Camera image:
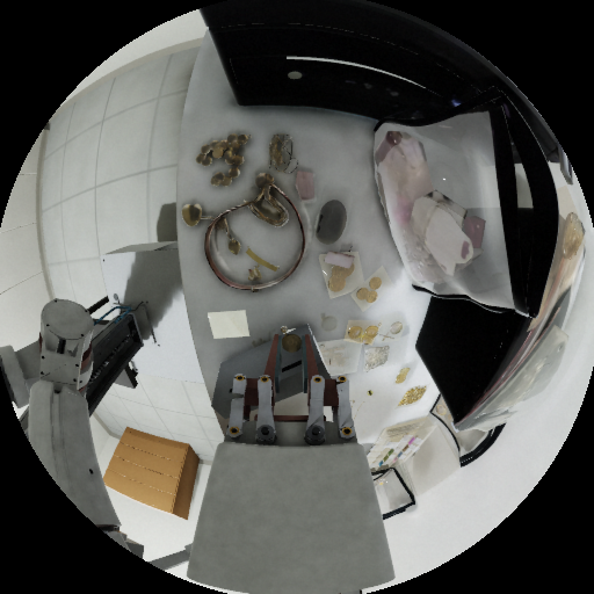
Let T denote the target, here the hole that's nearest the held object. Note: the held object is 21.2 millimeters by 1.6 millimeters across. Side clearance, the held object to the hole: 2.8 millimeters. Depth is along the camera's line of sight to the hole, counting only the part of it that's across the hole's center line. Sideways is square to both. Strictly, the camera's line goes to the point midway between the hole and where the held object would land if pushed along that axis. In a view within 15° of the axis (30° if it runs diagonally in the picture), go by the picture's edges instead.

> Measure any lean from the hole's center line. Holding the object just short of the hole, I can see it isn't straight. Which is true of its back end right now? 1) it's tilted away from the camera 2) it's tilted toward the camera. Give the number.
1
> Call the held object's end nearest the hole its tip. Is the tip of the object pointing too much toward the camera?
Yes
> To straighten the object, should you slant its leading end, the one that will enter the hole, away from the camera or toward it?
away
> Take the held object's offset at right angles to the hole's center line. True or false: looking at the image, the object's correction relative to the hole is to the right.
False
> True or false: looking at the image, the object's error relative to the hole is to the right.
True
